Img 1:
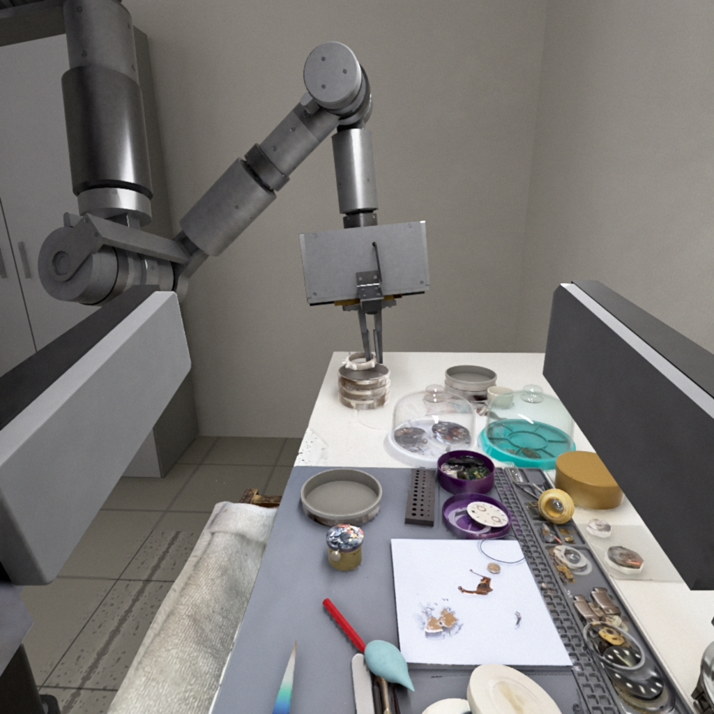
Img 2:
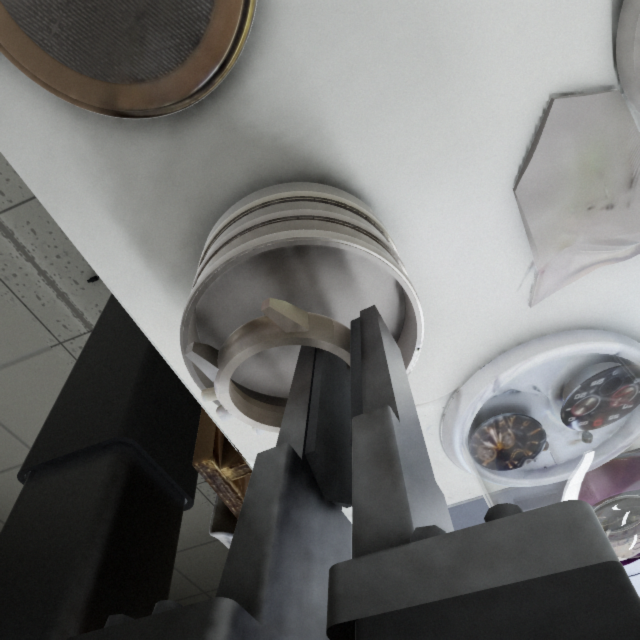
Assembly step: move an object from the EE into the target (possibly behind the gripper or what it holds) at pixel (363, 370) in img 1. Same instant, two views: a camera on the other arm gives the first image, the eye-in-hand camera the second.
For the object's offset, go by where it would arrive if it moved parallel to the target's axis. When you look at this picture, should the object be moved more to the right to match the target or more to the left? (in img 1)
right
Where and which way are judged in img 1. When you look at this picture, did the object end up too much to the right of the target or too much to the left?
left
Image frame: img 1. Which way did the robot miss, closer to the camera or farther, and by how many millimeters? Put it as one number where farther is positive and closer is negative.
+2.3 mm
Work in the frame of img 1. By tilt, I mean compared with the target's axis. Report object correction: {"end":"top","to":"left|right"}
{"end":"top","to":"right"}
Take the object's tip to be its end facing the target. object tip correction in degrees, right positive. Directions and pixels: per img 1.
-4
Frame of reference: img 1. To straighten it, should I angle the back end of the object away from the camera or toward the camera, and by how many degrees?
Away from the camera, 5 degrees
